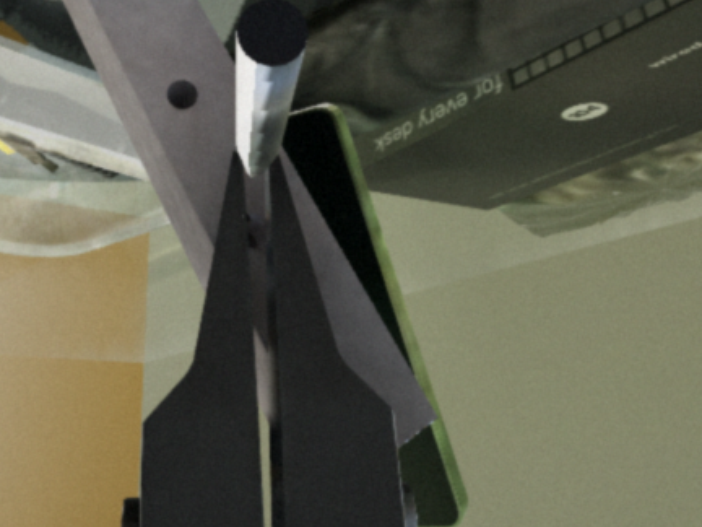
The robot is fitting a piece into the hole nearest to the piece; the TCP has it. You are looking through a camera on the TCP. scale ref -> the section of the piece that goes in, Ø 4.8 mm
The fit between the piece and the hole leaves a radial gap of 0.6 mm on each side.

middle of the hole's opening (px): (254, 230)
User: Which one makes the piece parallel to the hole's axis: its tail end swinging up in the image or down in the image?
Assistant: up
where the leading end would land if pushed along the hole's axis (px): (227, 214)
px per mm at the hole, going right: 5.5
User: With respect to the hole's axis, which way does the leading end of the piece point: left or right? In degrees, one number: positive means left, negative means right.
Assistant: -10
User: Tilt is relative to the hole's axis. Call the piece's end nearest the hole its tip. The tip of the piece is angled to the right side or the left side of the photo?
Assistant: It is angled to the right side.
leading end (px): (255, 168)
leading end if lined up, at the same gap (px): (288, 186)
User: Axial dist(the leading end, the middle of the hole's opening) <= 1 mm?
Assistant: no
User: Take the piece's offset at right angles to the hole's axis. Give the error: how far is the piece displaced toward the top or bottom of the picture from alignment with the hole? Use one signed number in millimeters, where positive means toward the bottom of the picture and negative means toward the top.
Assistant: -2 mm
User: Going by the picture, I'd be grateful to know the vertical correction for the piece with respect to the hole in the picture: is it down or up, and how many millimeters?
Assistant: Down, 2 mm
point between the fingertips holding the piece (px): (255, 137)
